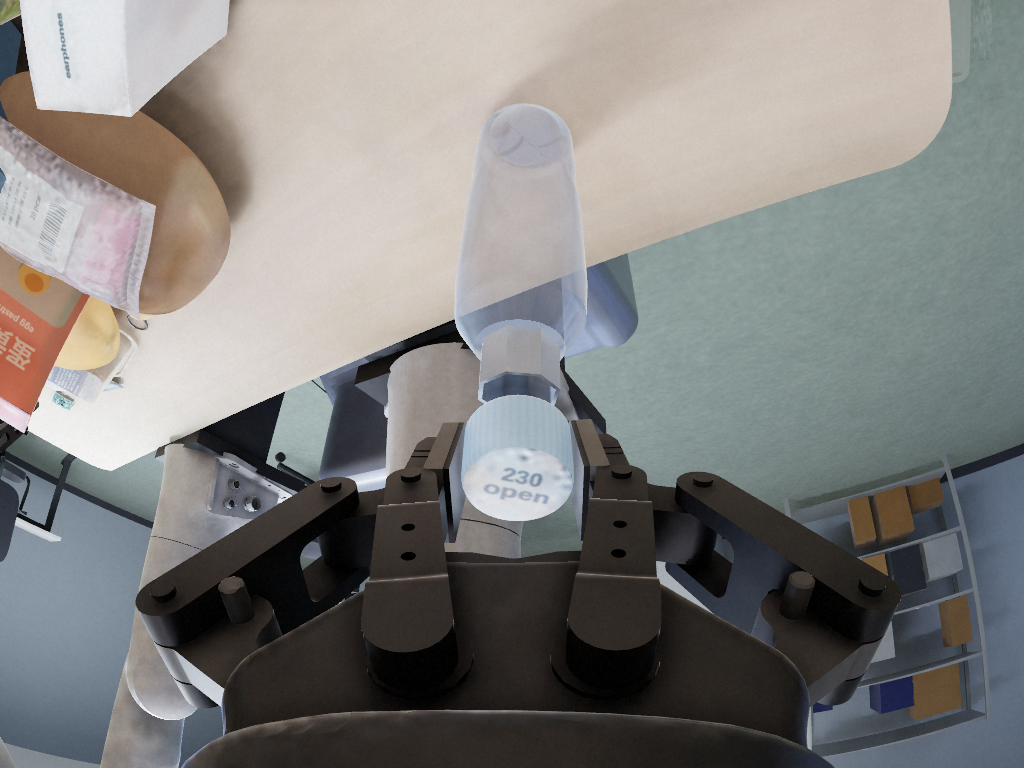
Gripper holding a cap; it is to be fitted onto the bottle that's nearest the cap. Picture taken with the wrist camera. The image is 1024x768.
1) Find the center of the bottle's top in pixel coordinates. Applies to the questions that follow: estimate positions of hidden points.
(518, 394)
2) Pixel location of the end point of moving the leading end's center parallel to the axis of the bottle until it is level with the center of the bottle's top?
(518, 394)
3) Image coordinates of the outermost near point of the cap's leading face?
(518, 393)
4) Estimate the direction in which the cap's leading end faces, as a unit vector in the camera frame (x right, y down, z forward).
[0.01, -0.58, 0.81]
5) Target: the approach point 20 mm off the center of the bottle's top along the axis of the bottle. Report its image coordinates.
(516, 449)
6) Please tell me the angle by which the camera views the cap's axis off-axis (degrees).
41.3 degrees
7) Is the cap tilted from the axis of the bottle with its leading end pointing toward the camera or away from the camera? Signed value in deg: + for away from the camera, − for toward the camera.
22.3
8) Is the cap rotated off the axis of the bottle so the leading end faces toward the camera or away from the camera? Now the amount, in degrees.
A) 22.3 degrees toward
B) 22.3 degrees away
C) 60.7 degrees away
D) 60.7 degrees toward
B
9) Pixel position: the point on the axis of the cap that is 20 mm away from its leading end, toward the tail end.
(517, 481)
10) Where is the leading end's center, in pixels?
(517, 435)
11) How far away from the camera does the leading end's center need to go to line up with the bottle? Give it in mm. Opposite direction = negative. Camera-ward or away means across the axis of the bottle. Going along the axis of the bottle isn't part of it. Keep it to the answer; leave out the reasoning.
0.0
